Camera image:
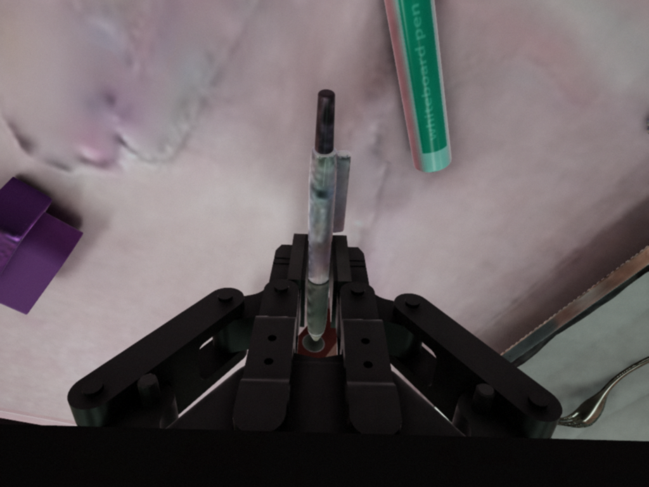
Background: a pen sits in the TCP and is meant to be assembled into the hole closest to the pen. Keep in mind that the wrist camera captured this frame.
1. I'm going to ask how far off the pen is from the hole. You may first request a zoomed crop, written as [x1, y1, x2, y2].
[260, 280, 360, 380]
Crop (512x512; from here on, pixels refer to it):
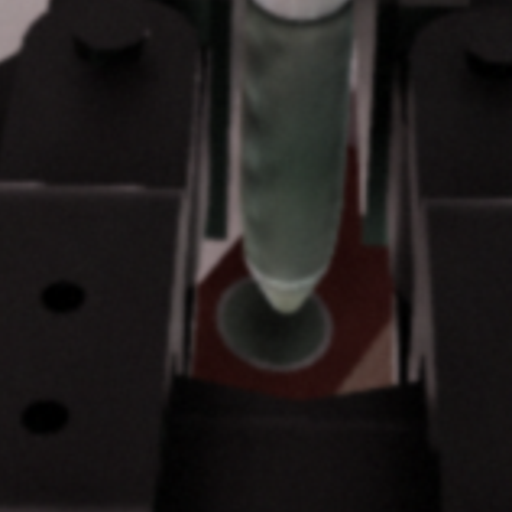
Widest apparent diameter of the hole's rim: 103 px
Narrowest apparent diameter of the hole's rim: 82 px
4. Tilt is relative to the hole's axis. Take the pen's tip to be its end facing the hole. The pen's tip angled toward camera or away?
away
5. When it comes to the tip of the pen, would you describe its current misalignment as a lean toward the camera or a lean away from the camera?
Away
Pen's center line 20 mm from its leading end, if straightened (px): (322, 176)
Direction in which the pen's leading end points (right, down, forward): [-0.04, 0.69, 0.72]
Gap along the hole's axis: 4 mm
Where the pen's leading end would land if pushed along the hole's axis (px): (278, 326)
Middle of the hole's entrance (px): (274, 321)
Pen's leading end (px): (286, 301)
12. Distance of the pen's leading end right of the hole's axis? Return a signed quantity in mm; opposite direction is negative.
1
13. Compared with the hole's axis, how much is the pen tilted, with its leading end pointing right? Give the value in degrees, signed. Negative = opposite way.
8
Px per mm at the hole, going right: 9.4
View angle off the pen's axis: 32°
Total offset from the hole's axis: 1 mm
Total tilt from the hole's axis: 11°
